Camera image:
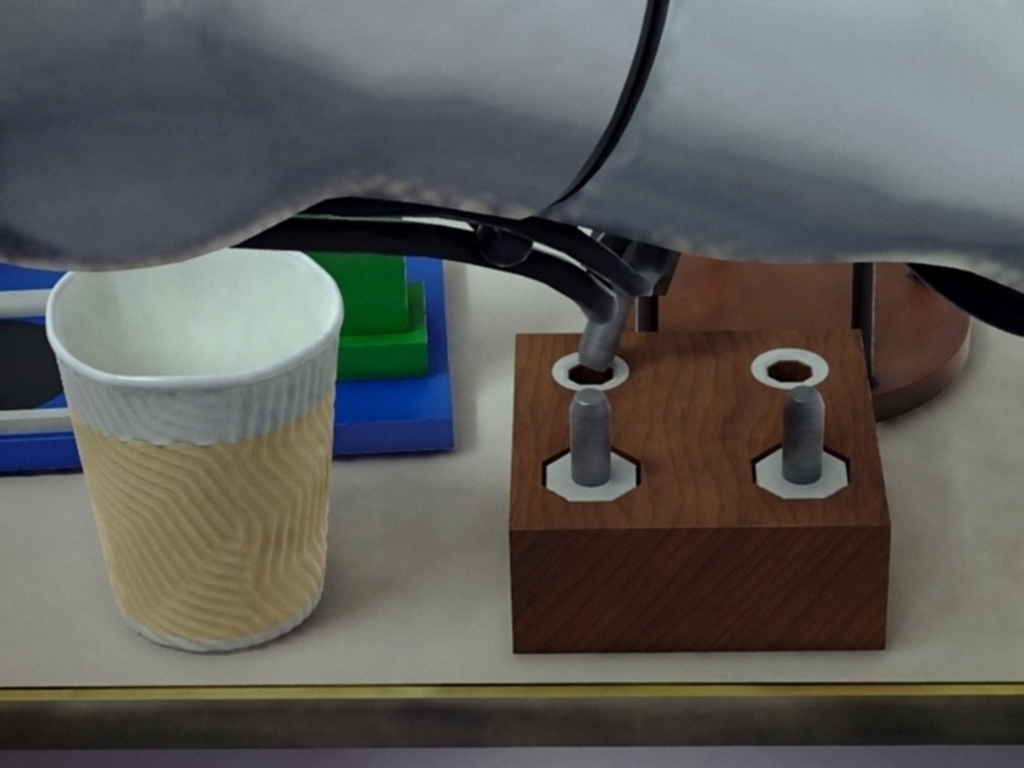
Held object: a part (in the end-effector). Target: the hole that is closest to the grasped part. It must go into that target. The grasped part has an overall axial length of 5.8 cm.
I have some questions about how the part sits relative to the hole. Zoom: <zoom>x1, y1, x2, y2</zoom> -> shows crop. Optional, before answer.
<zoom>510, 220, 720, 430</zoom>
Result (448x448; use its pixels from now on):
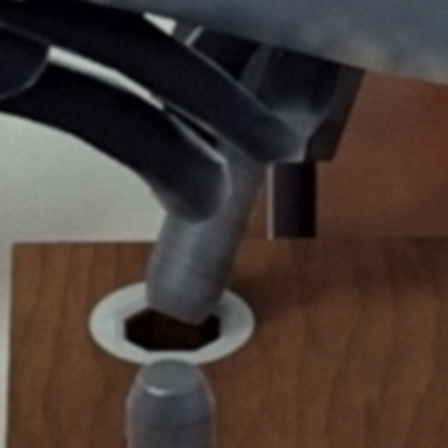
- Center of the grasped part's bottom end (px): (173, 313)
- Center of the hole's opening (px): (172, 322)
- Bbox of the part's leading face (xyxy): [141, 301, 204, 326]
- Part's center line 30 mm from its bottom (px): (256, 83)
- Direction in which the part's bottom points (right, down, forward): [-0.33, 0.93, 0.15]
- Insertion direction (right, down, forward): [0.03, 0.85, 0.53]
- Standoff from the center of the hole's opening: 2.4 mm
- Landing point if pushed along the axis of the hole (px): (173, 330)
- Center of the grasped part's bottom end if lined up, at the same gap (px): (171, 305)
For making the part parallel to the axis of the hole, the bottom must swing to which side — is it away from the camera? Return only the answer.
Yes
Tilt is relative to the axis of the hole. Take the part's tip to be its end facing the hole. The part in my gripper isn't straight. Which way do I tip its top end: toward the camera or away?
Toward the camera.
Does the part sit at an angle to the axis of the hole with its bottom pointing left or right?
Left
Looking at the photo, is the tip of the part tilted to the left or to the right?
To the left.
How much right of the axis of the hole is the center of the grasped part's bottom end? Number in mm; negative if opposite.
0.2
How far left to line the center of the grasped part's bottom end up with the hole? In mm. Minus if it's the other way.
0.2
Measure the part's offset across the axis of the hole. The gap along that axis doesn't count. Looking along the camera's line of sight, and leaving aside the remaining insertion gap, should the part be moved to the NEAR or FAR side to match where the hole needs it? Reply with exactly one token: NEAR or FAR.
FAR
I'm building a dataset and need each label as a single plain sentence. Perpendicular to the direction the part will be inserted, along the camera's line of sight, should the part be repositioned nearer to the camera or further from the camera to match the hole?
It should be repositioned further from the camera.
